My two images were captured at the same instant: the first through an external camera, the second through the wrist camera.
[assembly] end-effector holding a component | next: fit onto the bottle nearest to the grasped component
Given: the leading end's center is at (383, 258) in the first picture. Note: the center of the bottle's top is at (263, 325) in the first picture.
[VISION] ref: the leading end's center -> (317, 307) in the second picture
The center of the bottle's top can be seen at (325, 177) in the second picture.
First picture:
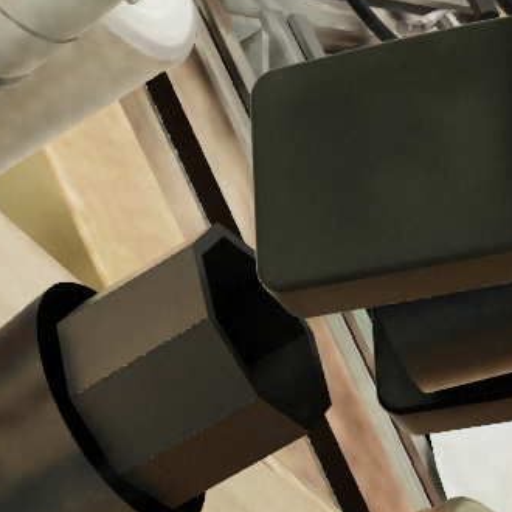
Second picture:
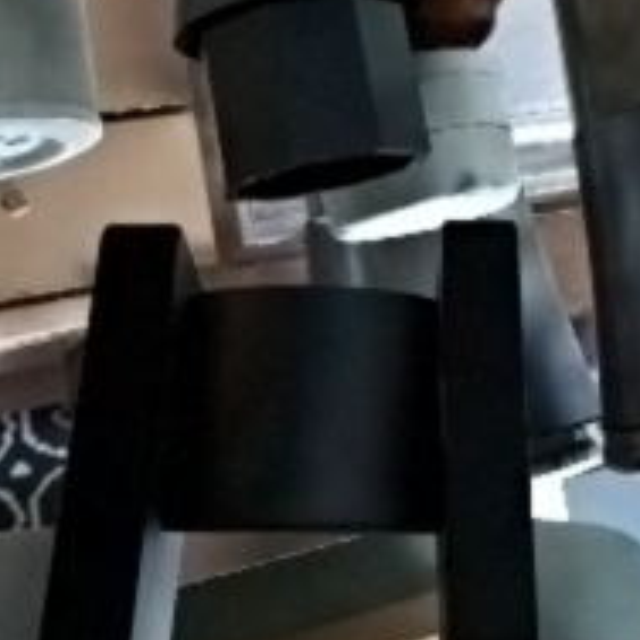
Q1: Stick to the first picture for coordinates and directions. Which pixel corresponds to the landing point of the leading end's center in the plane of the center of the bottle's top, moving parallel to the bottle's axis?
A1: (276, 320)

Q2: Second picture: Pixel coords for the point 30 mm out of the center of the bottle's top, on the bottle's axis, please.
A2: (382, 491)

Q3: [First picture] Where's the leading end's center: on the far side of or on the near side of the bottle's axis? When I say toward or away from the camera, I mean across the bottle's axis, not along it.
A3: far side

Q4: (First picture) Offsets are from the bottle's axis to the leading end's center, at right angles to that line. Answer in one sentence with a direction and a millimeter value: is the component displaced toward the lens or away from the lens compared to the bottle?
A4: It is displaced 3.4 mm away from the lens.

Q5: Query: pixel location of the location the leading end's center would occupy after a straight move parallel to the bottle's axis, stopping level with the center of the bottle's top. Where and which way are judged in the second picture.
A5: (296, 185)

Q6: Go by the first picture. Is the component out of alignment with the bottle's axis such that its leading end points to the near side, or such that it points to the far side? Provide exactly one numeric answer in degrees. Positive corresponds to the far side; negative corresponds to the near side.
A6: -8

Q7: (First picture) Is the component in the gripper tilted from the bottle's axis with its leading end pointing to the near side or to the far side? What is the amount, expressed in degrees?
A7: near side, 8 deg

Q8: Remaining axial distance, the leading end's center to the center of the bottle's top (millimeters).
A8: 12.2 mm

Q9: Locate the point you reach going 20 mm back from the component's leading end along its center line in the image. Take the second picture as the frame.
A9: (306, 529)

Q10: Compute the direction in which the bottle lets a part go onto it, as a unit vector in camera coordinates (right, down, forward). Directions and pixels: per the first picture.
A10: [-0.81, 0.49, 0.32]
